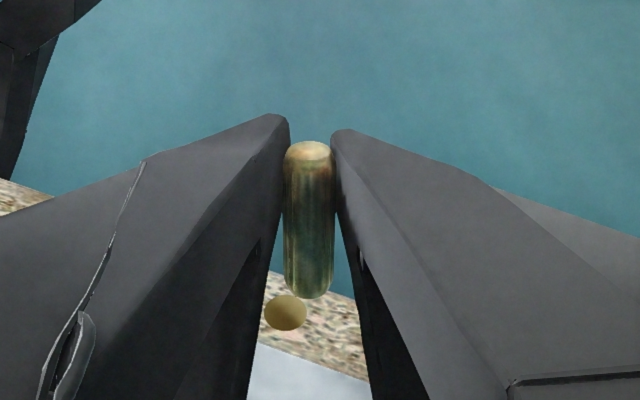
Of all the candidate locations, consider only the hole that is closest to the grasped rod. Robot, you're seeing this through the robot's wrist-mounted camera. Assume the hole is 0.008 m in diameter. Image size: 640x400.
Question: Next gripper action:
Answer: Tilt the grasped rod's rear end 15.4 deg nearer to the camera, pivoting on its bottom. Move the grasped rod 3.9 mm to the left and 8.6 mm further from the camera. Then push it straight in.
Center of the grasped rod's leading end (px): (308, 288)
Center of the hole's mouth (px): (285, 312)
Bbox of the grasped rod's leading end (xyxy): [285, 274, 331, 302]
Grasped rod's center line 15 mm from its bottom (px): (308, 208)
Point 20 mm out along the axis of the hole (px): (284, 244)
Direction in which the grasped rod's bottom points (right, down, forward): [-0.01, 0.85, 0.53]
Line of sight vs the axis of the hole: 34.0 deg
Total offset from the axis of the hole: 9.4 mm
